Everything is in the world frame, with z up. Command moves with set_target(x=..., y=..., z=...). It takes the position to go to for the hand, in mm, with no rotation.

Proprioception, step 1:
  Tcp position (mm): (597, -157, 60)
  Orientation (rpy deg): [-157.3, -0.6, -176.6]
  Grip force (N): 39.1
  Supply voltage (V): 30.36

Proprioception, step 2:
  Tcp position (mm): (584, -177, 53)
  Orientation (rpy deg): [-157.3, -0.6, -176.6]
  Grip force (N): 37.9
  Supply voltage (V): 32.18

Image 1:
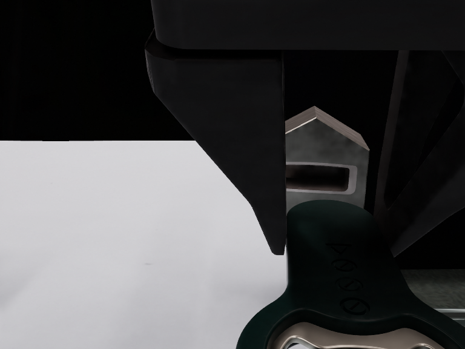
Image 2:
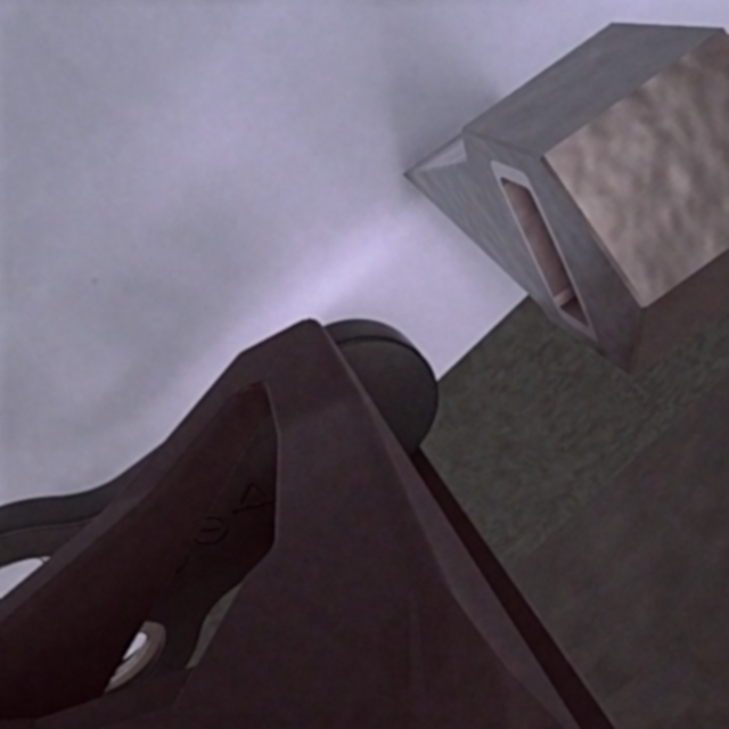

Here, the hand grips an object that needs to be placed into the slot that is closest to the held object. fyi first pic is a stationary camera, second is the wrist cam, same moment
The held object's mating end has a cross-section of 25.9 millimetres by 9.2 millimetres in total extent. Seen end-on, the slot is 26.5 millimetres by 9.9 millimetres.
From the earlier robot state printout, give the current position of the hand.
(584, -177, 53)
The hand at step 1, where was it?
(597, -157, 60)
